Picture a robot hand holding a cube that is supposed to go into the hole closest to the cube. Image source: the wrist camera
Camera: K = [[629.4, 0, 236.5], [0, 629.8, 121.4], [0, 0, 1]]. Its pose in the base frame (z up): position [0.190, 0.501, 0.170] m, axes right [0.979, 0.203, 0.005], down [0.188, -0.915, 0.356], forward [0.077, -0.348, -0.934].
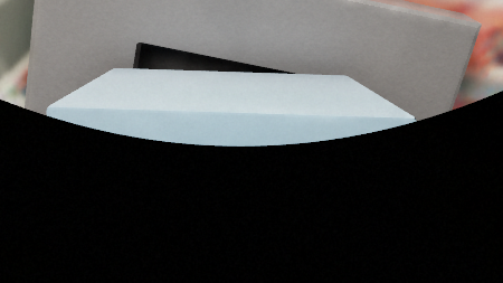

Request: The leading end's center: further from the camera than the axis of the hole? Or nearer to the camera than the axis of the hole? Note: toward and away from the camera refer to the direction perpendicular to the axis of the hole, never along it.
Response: Further
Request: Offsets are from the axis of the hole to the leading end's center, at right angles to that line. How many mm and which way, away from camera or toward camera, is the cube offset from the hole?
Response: 0.6 mm away from the camera.
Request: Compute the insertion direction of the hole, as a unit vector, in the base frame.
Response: [0.00, 0.00, -1.00]
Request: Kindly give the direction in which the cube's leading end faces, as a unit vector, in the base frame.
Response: [0.03, -0.17, -0.98]
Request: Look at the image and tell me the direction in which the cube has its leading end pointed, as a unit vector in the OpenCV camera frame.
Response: [-0.01, -0.19, 0.98]
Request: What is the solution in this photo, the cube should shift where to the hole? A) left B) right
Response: B
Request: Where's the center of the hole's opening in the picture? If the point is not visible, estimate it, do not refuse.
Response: [230, 171]
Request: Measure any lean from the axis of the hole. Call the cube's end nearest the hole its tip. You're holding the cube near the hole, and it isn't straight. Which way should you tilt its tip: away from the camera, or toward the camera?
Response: toward
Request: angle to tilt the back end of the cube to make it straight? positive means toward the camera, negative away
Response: -10°
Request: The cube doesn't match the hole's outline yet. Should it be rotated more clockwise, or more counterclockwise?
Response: It should be rotated more clockwise.
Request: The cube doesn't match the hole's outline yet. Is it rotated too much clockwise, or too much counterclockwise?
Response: It's rotated too much counterclockwise.
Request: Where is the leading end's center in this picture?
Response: [227, 187]
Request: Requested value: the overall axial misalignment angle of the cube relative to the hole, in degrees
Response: 10 deg
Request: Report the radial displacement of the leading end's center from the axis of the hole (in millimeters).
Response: 0.9 mm
